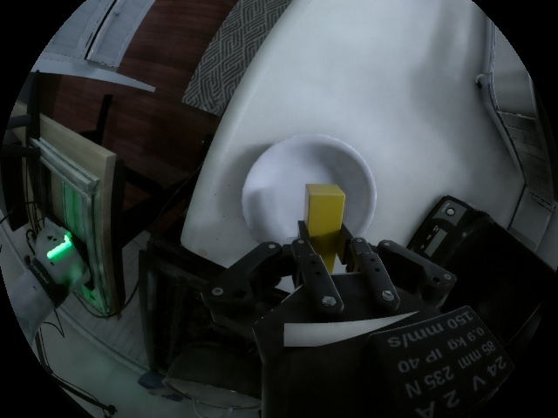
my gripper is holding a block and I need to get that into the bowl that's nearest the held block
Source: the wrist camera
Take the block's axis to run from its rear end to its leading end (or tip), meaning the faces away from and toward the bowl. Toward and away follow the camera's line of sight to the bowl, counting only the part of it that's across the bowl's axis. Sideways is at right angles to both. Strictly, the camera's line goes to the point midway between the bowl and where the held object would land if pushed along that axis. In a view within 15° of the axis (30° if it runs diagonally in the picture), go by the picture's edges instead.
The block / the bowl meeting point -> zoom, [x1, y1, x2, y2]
[210, 70, 470, 330]
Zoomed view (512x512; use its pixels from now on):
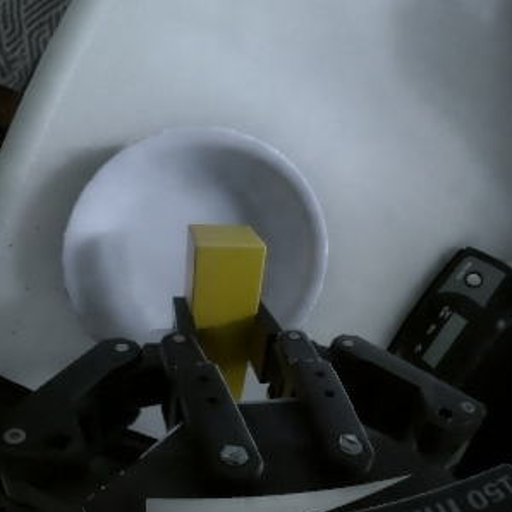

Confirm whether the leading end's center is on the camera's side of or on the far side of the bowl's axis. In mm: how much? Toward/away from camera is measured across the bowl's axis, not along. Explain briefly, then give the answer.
Leading end at (211, 309), bowl at (201, 268)
Gap along the axis ≈ 19.5 mm
Pushed straight in, it lands at (205, 292)
Its miss has a component of 24.4 px away from the camera
Scale that way ≈ 1.83 px/mm
Offset = 24.4 / 1.83 = 13.3 mm
So: Far side, 13.3 mm
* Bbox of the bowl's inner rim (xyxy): [72, 136, 320, 374]
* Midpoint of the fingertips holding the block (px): (214, 317)
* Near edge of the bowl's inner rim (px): (150, 144)
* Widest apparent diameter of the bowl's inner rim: 252 px
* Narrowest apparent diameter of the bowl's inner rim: 235 px
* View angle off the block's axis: 31°
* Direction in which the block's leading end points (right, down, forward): [0.01, -0.40, 0.92]
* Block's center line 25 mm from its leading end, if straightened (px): (221, 336)
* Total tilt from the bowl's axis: 3°
